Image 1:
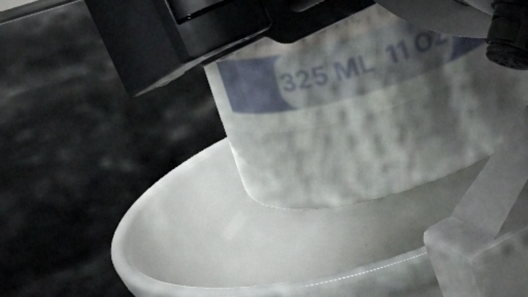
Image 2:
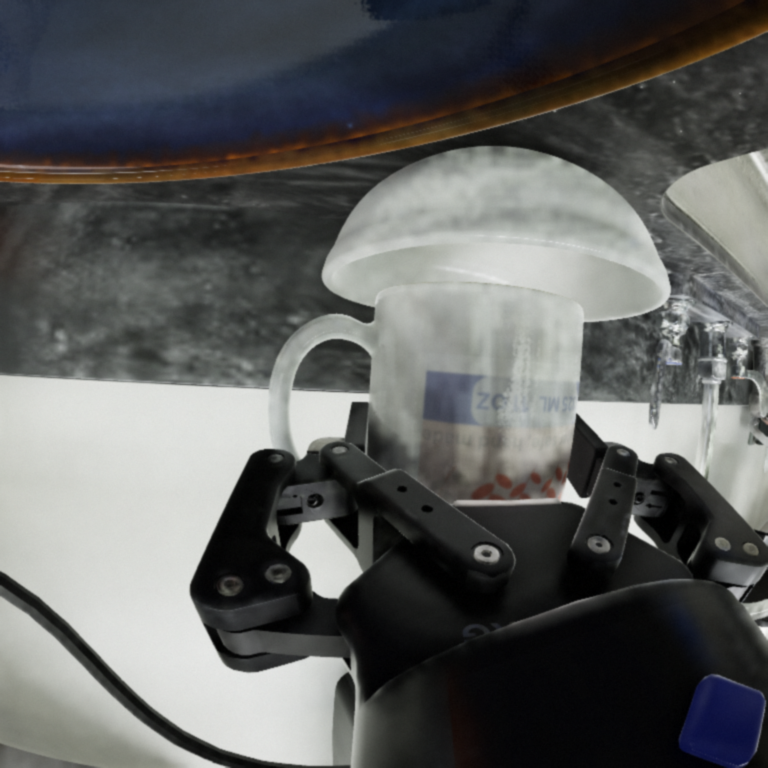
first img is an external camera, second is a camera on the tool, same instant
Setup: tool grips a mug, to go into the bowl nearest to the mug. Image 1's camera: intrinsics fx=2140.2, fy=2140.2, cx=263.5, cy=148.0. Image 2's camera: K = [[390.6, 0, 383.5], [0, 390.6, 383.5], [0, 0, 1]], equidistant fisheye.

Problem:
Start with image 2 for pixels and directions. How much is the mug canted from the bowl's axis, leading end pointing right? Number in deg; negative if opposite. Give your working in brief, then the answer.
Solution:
Leading end at [479, 302]
50 mm back along its center line: [470, 428]
If it were straight, that would be at [472, 429]
The difference has a component of 2.4 px left
At about 2.51 px/mm, that's 2.4 / 2.51 = 1.0 mm
Its back end leans asin(1.0 / 50) = 1° that way, so its leading end points right
Final answer: 1
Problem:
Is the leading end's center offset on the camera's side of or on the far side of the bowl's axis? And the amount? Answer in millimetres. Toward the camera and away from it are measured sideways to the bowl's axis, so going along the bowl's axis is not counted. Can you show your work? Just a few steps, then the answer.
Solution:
Image 2: leading end at [479, 302], bowl at [496, 297]
Image 1: leading end at [392, 146], bowl at [359, 166]
Let g be the gap along the axis, d the offset away from image 2's camera, and s the offset to the right in image 2
s ≈ -6.6 mm
In image 2 it looks 2.1 mm out along the axis: 0.98 g + 0.2 d = 2.1
In image 1 it looks 9.9 mm across the axis (right is positive): -0.54 d - 0.84 s = 9.9
Solving: g = 3.8 mm, d = -8.1 mm
Final answer: Camera's side, 8.1 mm
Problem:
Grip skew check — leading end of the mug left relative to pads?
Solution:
No
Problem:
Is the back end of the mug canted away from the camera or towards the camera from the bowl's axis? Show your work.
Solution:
If it were straight, the mug would be seen about 79° from end-on
It's seen about 81° from end-on
Its back end leans 81 - 79 = 2° away from the camera, so its leading end points towards the camera
Final answer: Away
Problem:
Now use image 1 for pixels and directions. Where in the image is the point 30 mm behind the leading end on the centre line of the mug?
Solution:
[359, 42]
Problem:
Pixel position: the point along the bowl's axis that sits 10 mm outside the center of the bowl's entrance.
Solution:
[349, 133]
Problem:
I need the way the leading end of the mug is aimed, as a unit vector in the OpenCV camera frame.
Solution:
[0.30, 0.91, 0.28]
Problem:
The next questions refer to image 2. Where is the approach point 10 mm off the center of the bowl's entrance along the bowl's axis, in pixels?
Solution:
[495, 321]
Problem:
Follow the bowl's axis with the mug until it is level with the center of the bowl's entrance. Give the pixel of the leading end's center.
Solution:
[480, 292]
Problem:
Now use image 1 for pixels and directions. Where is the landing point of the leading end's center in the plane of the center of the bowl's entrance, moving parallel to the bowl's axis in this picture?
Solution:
[396, 159]
